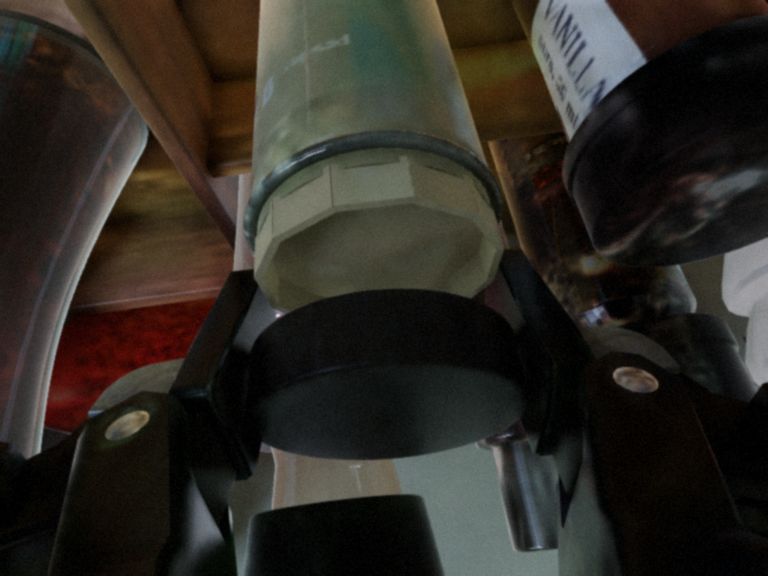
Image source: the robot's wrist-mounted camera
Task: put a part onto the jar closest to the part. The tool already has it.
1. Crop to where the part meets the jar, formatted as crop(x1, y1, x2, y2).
crop(190, 60, 600, 470)
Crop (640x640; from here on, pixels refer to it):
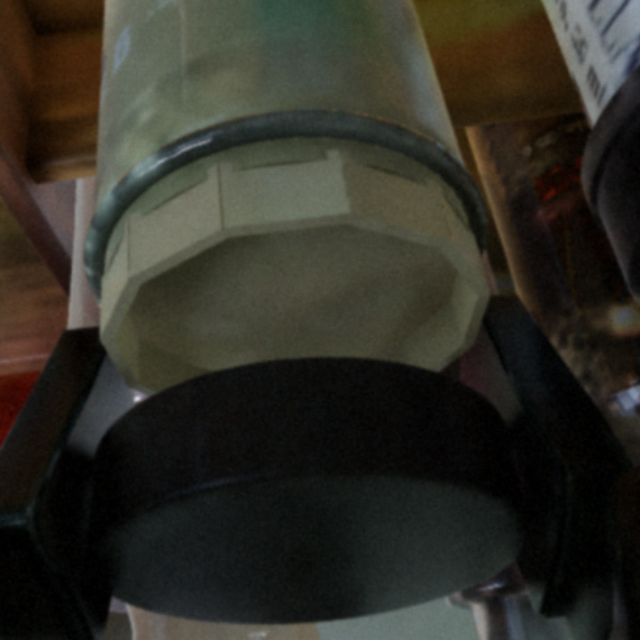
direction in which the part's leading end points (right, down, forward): [-0.07, -0.82, 0.57]
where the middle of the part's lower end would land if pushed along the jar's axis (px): (293, 392)
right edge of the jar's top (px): (487, 319)
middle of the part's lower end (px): (302, 472)

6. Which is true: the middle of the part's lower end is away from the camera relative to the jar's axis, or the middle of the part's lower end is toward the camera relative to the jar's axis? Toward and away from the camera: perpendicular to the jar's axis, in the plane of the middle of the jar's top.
away
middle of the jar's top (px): (298, 342)

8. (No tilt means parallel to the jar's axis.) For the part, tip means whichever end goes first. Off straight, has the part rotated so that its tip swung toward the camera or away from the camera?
Away from the camera

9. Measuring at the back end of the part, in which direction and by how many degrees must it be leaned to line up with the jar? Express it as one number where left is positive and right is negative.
-2°
